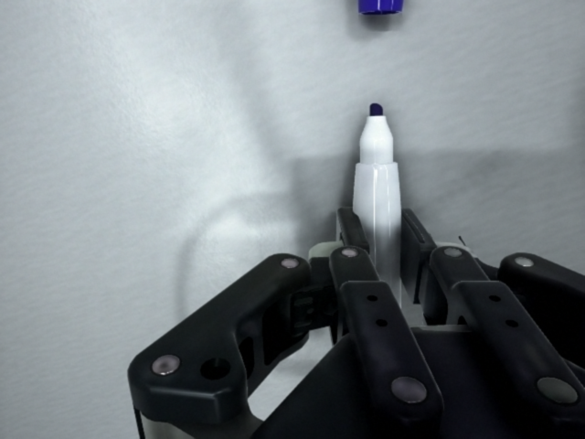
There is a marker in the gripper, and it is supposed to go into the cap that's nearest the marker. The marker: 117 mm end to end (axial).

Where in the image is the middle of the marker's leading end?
(375, 103)
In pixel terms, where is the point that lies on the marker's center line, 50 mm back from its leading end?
(375, 237)
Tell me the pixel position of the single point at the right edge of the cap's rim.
(399, 12)
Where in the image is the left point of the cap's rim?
(361, 13)
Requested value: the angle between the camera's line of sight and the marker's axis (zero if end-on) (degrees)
85.2°
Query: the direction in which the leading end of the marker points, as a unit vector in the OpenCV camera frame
[-0.04, -0.98, -0.17]
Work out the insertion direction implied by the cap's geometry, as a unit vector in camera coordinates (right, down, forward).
[-0.01, -0.94, -0.35]
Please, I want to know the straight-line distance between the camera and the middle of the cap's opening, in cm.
16.2 cm
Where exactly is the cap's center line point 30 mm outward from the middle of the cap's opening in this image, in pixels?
(375, 105)
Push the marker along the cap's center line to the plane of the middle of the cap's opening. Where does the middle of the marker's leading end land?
(379, 13)
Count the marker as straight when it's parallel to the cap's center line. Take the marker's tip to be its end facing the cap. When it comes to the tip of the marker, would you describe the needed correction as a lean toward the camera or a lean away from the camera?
Toward
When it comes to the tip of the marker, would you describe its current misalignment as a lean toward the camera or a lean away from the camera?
Away
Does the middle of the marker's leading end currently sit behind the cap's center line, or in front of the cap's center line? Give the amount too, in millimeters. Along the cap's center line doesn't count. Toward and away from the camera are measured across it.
Hard to tell from this view: probably between 11 mm in front and 4 mm behind. A closer look or another angle would help.
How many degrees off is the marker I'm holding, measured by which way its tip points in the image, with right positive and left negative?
-3.2°
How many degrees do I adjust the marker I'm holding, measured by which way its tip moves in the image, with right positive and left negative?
3.2°
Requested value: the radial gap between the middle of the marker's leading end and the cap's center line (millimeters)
2 mm
